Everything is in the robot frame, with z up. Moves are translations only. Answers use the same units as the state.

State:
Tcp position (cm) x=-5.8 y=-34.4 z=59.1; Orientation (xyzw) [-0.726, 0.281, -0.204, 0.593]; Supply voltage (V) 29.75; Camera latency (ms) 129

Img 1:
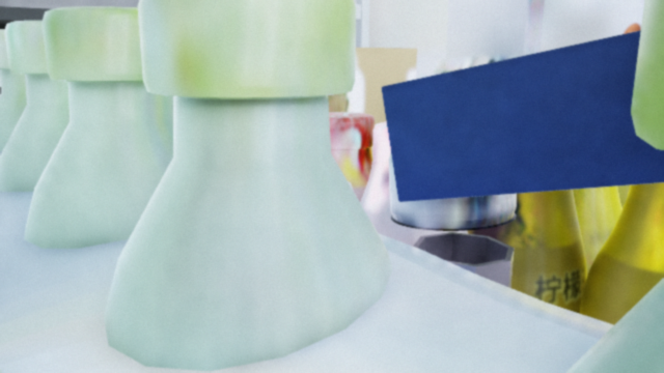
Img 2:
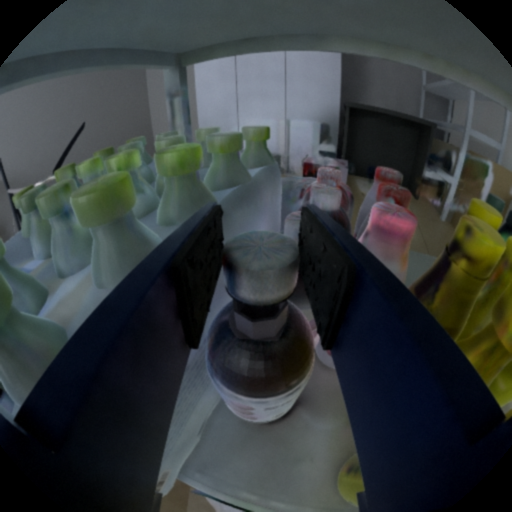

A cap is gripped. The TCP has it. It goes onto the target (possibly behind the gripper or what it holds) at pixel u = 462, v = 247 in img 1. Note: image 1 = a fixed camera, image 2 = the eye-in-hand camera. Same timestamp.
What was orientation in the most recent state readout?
[-0.726, 0.281, -0.204, 0.593]
